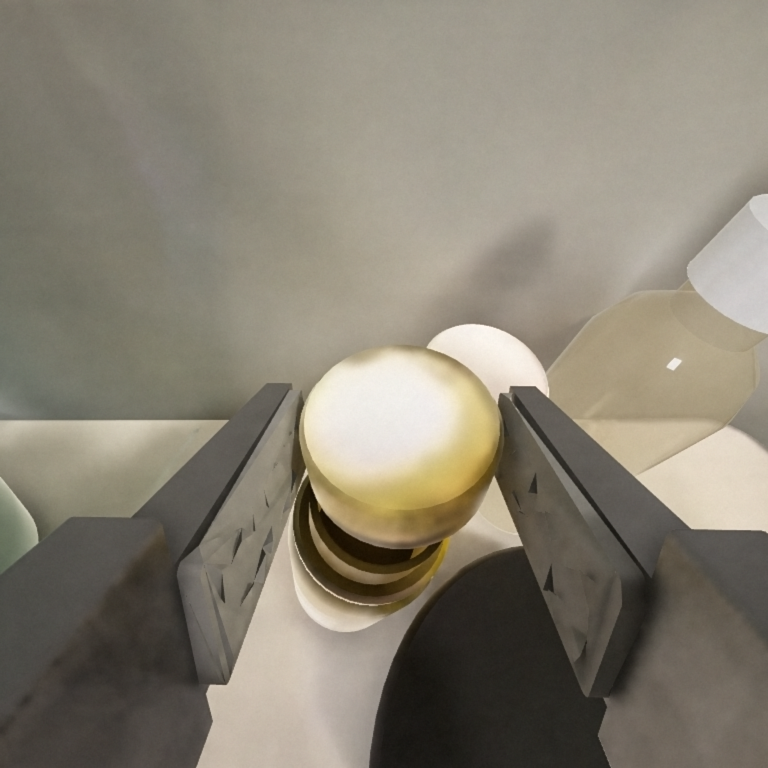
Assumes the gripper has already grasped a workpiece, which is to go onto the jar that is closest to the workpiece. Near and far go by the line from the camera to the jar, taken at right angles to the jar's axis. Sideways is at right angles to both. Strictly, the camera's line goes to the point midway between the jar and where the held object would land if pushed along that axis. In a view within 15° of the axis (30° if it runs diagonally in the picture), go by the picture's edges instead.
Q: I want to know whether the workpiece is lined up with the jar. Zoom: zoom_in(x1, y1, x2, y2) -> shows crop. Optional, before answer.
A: zoom_in(230, 360, 560, 690)
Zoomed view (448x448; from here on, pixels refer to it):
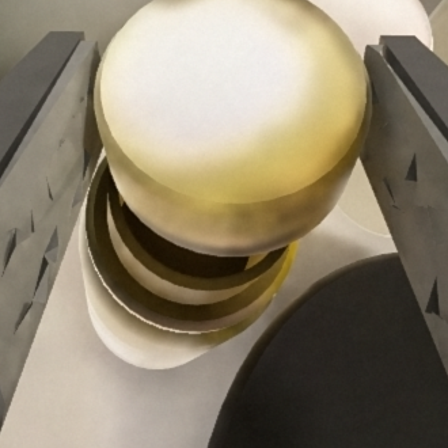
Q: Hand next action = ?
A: Swing the workpiece's top 10 deg right, pivoting on its bottom. Shift the workpiece 5.4 mm to the near side. Then push it straight on.
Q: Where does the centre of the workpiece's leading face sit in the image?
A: (229, 134)
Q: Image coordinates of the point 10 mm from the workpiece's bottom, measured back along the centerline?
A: (231, 94)
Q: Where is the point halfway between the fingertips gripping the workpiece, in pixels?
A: (229, 92)
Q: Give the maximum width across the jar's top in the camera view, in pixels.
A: 198
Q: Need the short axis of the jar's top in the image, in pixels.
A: 187
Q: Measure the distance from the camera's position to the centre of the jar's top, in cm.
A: 7.5 cm
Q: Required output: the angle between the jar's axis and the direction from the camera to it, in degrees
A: 21
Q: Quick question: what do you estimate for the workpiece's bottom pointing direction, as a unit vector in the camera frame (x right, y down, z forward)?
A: [0.00, 0.62, 0.79]
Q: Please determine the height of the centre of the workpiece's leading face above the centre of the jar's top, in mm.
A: 5.6
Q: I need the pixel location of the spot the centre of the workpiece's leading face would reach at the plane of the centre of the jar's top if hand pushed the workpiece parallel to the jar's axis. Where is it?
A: (221, 150)
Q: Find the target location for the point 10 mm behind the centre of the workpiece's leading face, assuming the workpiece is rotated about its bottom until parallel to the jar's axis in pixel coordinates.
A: (245, 99)
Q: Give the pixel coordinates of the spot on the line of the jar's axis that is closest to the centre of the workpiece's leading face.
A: (213, 169)
